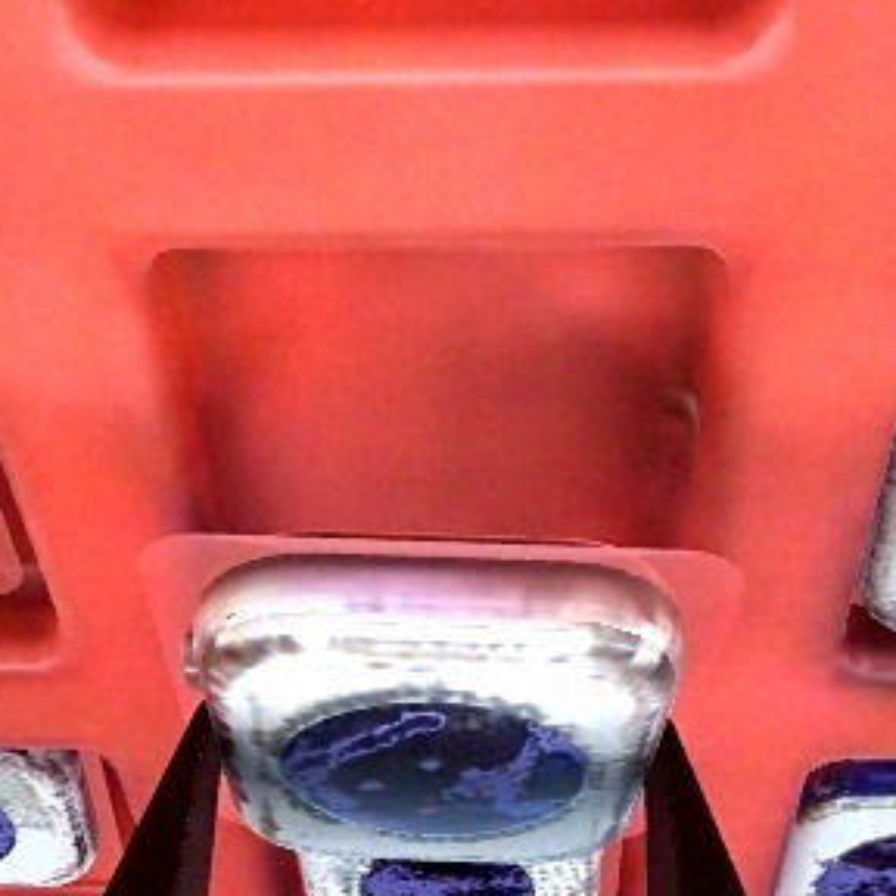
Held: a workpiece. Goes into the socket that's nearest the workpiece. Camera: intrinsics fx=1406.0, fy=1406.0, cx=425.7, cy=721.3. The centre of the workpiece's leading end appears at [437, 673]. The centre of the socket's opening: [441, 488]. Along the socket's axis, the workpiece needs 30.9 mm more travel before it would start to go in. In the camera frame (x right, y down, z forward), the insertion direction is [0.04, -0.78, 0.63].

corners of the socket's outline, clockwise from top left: [108, 247], [759, 235], [693, 670], [213, 670]
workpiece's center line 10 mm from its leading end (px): [434, 775]
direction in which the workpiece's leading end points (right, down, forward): [0.03, -0.88, 0.47]
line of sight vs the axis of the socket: 42°
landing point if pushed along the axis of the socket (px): [449, 444]
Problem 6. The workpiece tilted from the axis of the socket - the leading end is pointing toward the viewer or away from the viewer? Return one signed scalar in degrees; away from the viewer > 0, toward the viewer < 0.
-11
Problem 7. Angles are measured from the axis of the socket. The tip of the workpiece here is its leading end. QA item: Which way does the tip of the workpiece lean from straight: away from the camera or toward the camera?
The tip leans 11° toward the camera.
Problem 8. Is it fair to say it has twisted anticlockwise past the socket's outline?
No
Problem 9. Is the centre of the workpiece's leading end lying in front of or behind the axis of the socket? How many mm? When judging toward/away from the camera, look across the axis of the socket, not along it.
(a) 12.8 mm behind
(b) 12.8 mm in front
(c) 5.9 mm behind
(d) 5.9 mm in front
d
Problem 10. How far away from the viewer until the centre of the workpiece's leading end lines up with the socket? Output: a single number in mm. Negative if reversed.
+5.9
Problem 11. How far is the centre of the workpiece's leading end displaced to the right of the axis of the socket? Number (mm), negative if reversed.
+0.5
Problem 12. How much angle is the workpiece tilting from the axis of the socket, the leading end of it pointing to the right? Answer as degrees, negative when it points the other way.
-1
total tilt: 11°
